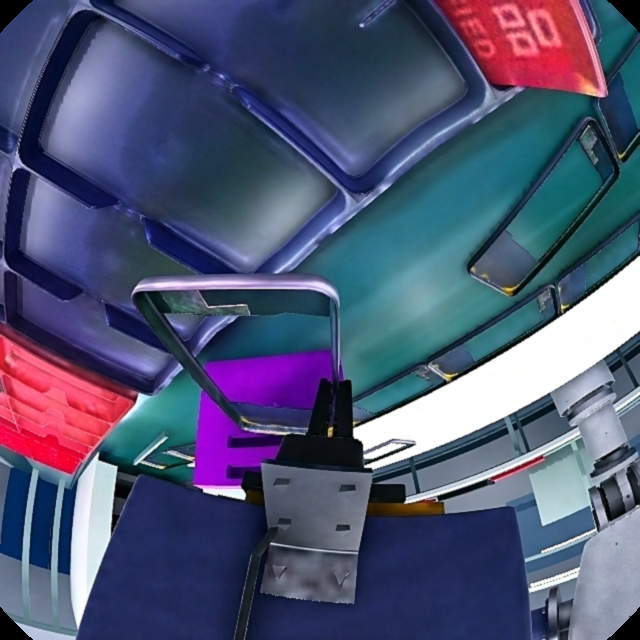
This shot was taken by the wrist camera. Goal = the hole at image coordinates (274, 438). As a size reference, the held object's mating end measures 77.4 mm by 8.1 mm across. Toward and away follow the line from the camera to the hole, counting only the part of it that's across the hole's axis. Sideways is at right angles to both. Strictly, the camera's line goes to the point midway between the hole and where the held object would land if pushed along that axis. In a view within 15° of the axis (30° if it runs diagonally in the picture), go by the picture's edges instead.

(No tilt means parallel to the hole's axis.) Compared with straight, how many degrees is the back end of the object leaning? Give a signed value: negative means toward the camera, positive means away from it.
-3°

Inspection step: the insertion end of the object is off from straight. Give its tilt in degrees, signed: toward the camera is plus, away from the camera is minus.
-3°

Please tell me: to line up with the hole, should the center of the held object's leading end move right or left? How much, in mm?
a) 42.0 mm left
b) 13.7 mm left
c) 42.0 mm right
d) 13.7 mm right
b

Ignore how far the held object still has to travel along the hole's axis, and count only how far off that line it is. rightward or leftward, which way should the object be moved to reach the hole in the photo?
leftward

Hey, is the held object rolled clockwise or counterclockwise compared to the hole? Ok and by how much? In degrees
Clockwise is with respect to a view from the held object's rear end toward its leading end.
Clockwise, 10°

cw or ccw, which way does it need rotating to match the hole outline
ccw

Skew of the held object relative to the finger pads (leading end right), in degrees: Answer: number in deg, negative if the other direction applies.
0
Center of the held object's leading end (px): (289, 431)
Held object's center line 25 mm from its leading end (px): (284, 421)
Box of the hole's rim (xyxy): [226, 427, 323, 447]
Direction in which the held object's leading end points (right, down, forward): [0.05, 0.60, 0.79]
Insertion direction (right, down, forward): [0.06, 0.65, 0.75]
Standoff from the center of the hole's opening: 8.8 mm
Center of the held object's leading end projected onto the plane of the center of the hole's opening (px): (291, 434)
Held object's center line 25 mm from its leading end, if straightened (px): (284, 419)
